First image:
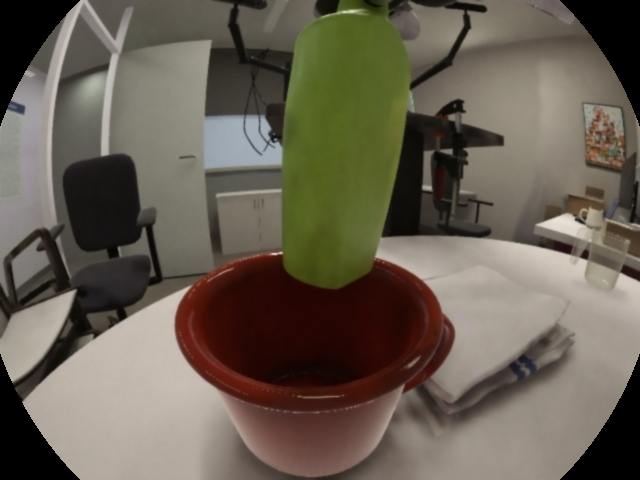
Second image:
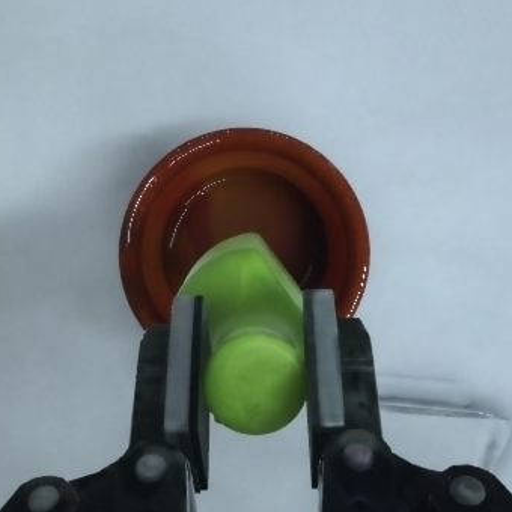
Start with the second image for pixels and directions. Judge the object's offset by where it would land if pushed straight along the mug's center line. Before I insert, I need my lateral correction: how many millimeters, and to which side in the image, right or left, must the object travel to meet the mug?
3.8 mm, left

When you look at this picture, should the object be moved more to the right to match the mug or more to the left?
left

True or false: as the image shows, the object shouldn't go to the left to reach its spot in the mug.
False

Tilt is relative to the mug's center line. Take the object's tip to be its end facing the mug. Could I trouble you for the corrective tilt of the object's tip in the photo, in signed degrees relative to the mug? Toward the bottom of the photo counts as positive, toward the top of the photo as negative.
+7.1°

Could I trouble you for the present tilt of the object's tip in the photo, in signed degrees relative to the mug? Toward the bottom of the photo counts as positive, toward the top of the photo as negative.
-7.1°

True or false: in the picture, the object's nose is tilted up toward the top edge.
True

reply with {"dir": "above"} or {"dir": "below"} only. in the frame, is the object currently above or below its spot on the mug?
{"dir": "below"}

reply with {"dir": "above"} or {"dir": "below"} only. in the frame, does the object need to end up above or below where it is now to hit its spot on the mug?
{"dir": "above"}
